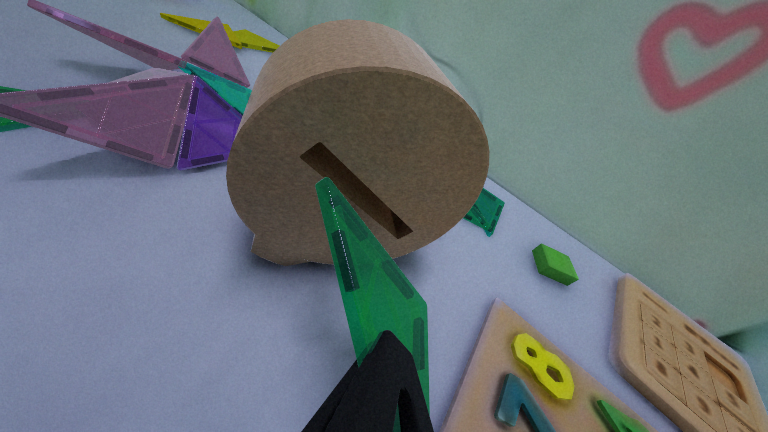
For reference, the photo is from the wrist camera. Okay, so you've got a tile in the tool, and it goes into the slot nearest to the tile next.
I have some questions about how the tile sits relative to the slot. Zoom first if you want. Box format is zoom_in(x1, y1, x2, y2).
zoom_in(200, 62, 570, 432)
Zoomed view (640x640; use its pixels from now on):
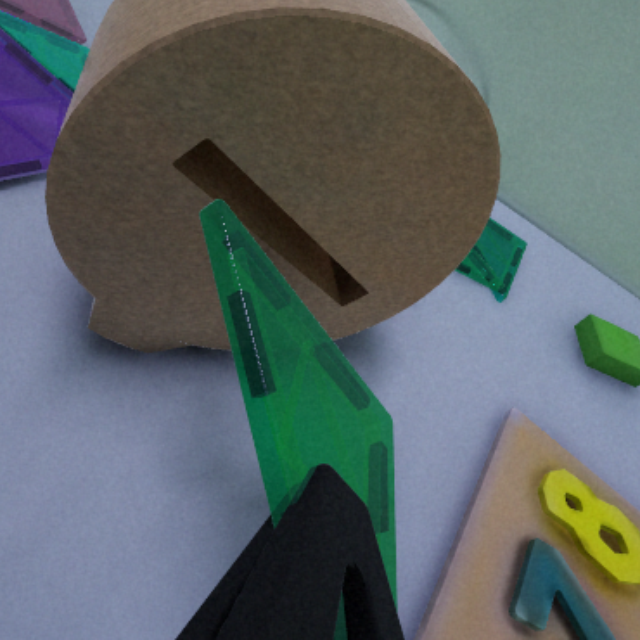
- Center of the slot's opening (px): [290, 242]
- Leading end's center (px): [307, 323]
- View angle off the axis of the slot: 47°
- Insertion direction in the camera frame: [-0.17, -0.75, 0.64]
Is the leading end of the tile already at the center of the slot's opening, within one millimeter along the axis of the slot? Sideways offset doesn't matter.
No
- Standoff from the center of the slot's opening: 27 mm
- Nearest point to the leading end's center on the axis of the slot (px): [306, 324]
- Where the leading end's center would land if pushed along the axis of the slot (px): [292, 241]
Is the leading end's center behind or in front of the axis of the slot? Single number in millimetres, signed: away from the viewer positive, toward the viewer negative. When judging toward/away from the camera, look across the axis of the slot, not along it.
0
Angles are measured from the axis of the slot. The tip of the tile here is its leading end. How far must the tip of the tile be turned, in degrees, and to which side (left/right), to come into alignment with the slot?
15 degrees, left
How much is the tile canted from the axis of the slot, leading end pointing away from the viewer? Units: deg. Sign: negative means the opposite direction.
24
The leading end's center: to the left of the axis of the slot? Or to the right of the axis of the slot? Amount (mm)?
0 mm
